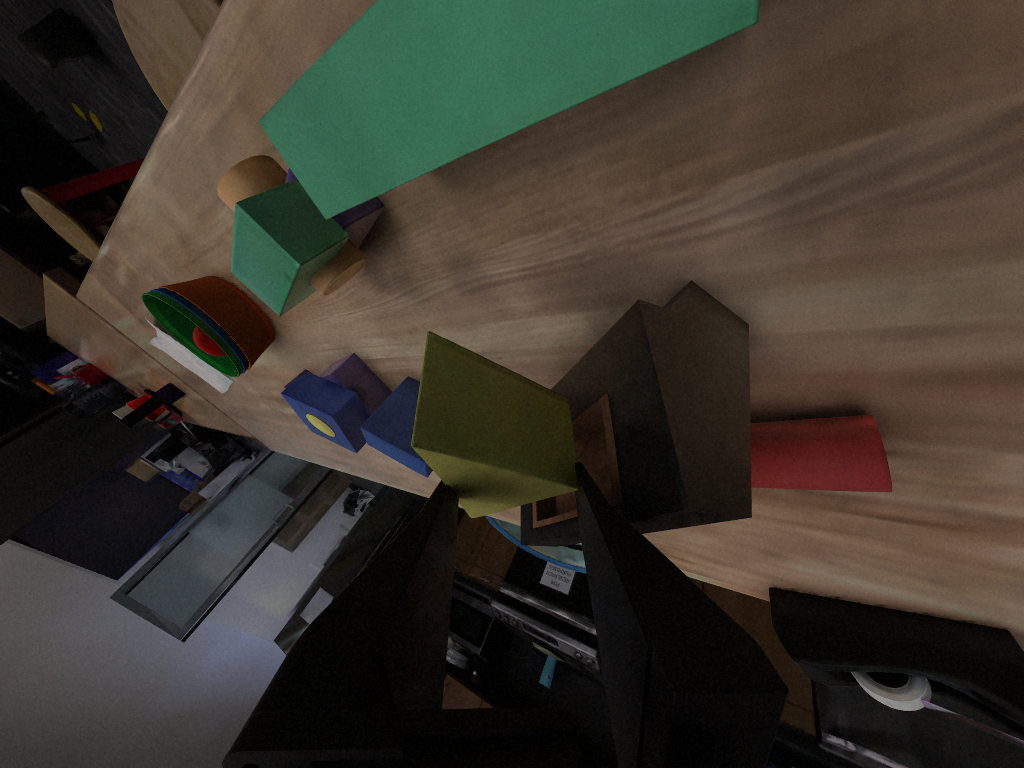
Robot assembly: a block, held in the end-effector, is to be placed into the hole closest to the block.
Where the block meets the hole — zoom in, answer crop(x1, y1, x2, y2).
crop(300, 250, 720, 670)
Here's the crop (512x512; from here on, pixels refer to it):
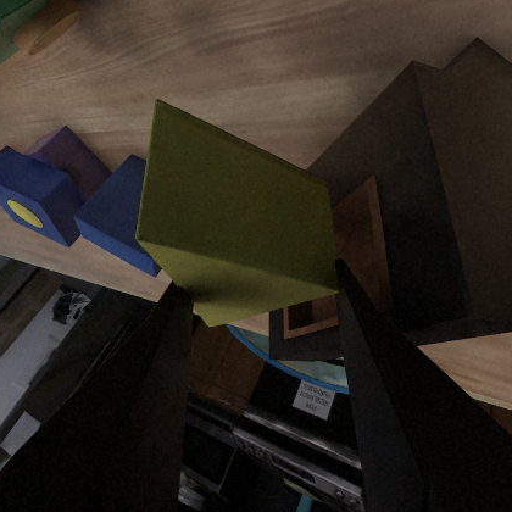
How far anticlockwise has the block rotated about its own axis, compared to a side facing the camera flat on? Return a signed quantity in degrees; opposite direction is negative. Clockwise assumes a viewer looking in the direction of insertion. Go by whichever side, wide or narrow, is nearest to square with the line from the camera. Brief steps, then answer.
Across its leading end, its midline runs from [263, 214] to [267, 312]
Square to the camera, that would run from [277, 212] to [253, 311]
So it's rolled about 24° anticlockwise
So: 24
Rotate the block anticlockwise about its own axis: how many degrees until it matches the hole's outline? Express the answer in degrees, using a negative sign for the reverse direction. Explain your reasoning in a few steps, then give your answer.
Across its leading end, its midline runs from [263, 214] to [267, 312]
Matched to the hole, that would run from [265, 214] to [266, 312]
So it's rolled about 3° anticlockwise
So: -3
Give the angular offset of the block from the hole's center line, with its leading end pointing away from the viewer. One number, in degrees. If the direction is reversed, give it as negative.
20
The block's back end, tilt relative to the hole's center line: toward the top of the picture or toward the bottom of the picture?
up
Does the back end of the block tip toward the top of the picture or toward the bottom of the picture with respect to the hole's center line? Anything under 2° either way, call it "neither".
up
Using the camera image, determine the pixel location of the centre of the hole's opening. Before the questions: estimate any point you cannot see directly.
[323, 268]
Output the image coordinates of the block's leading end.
[265, 260]
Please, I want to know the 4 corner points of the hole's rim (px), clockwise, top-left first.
[286, 247], [367, 188], [382, 301], [288, 331]
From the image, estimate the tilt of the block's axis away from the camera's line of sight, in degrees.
50°
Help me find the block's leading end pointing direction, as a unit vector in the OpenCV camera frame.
[0.75, 0.33, 0.57]
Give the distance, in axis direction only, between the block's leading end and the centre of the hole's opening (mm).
27.7 mm
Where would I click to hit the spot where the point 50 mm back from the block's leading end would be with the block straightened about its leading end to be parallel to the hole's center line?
[138, 244]
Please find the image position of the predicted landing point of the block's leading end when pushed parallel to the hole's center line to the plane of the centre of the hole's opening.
[327, 268]
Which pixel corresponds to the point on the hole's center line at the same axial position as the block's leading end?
[262, 260]
